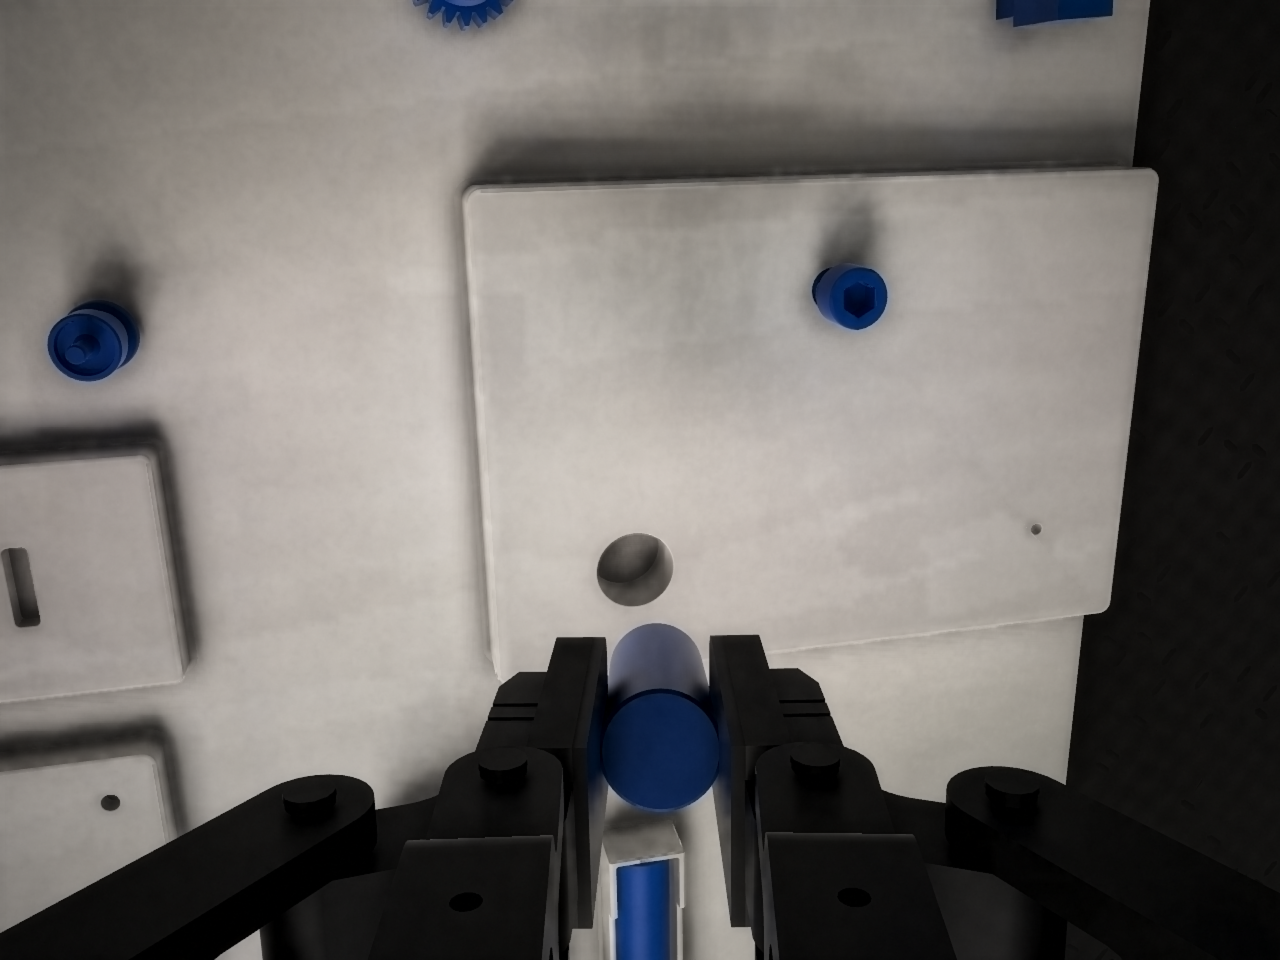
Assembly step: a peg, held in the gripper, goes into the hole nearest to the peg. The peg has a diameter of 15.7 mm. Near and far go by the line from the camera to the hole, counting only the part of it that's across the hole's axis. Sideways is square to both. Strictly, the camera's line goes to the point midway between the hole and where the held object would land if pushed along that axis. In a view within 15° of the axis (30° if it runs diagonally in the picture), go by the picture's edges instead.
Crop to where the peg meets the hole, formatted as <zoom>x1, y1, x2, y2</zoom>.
<zoom>460, 310, 1110, 960</zoom>
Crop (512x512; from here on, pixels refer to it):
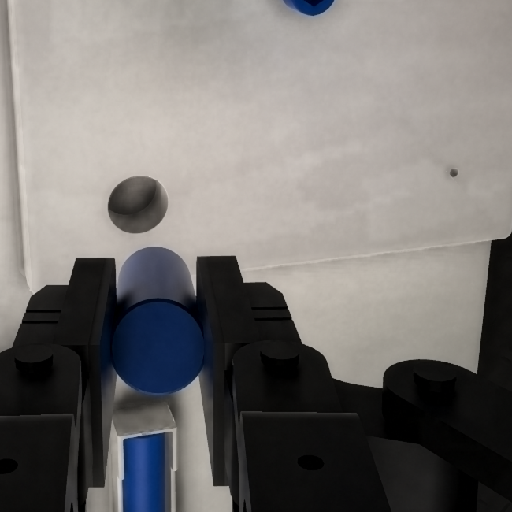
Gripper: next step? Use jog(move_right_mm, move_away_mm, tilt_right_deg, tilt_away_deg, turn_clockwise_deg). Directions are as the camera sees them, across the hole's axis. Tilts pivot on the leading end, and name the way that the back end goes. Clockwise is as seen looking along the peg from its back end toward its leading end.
jog(5.8, 7.4, 5, 19, 0)
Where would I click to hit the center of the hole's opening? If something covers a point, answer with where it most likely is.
(138, 204)
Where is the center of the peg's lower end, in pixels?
(154, 282)
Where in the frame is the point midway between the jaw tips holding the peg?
(156, 324)
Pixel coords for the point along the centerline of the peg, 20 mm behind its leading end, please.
(155, 304)
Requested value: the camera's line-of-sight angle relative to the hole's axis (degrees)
24.9°
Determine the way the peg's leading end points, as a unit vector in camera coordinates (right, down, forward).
[0.00, -0.04, 1.00]
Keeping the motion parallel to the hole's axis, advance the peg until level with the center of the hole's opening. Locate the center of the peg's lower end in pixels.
(107, 193)
